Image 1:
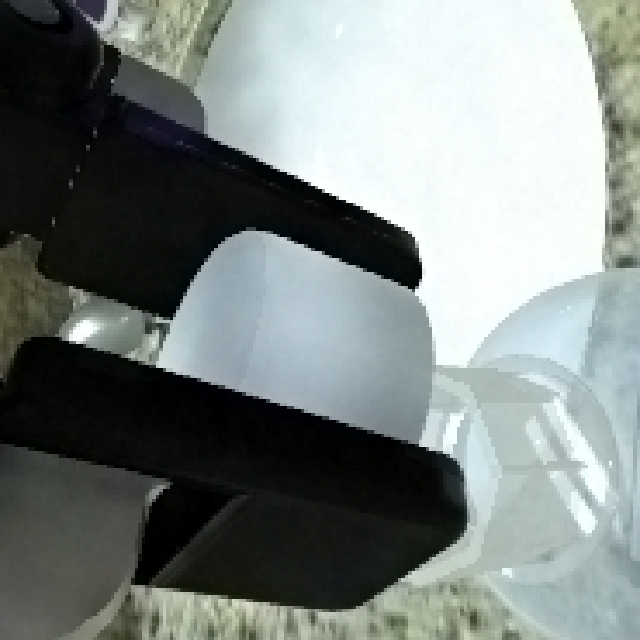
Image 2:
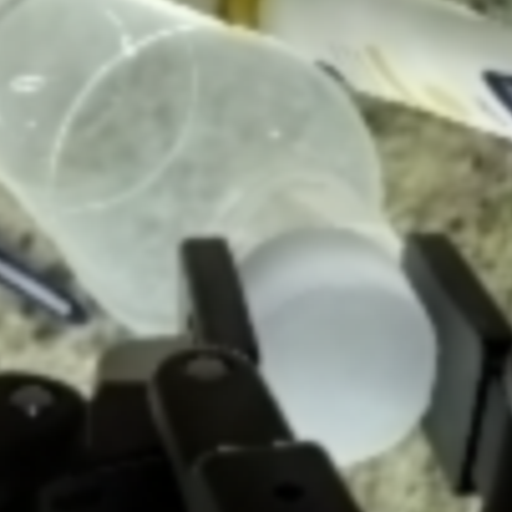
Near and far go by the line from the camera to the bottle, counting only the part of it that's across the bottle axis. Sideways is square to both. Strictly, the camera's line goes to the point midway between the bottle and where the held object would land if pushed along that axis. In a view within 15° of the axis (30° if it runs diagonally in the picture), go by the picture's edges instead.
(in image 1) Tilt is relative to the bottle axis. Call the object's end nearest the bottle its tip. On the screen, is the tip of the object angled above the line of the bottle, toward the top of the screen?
No
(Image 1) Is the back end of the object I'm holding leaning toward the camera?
No.
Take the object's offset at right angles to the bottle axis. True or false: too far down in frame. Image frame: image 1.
False
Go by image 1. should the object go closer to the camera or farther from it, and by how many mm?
closer to the camera, 5 mm
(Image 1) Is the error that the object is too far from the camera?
Yes
